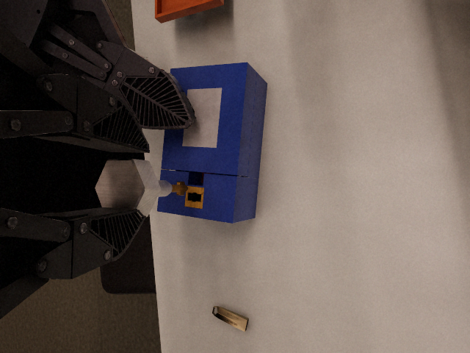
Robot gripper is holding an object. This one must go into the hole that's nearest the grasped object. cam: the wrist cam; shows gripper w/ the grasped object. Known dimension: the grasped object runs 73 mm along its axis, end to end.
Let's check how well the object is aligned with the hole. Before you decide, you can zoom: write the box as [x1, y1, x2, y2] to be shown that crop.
[140, 140, 240, 240]
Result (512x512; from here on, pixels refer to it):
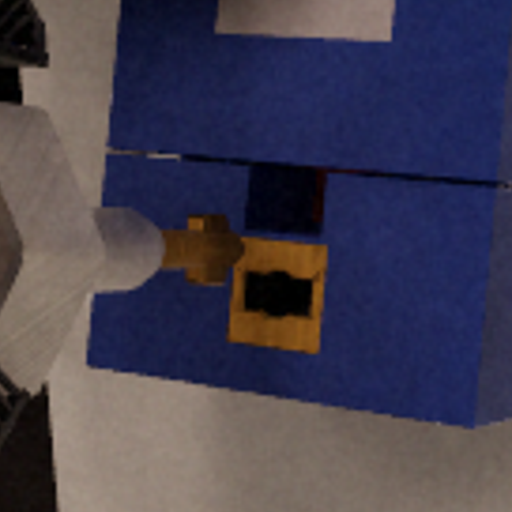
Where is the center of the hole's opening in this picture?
x=276, y=294
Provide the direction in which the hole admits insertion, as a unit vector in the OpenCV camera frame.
[0.41, 0.04, 0.91]
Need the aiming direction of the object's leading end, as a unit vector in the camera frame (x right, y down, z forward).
[0.42, 0.03, 0.91]
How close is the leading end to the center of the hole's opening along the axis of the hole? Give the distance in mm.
9.3 mm
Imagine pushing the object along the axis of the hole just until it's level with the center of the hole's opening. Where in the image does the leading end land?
x=268, y=249
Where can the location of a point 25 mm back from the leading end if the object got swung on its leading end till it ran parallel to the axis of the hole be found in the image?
x=142, y=247
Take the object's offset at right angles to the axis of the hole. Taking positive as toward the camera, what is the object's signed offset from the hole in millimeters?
-1.4 mm
